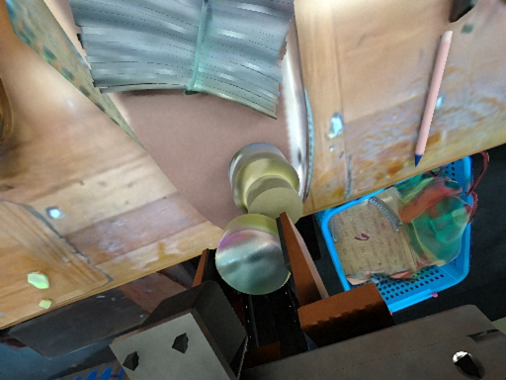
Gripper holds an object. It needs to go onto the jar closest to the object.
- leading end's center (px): (255, 244)
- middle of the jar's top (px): (276, 211)
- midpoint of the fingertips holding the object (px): (252, 245)
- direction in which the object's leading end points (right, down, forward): [0.08, -0.33, 0.94]
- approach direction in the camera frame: [-0.15, -0.45, 0.88]
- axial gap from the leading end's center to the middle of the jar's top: 8 mm
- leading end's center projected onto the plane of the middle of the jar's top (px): (253, 237)
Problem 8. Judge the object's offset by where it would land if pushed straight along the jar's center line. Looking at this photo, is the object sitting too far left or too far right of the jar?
It's sitting too far left.
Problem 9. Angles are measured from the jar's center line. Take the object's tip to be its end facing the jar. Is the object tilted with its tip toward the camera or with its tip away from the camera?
It's tilted 12° with its tip away from the camera.
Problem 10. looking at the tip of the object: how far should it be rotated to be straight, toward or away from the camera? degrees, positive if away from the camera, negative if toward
-12°
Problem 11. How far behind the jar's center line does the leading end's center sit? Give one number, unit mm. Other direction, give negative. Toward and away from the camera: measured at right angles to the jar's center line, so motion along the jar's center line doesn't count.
16
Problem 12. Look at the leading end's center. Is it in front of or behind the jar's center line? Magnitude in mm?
behind, 16 mm
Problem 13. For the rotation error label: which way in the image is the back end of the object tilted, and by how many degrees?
Left, 10°
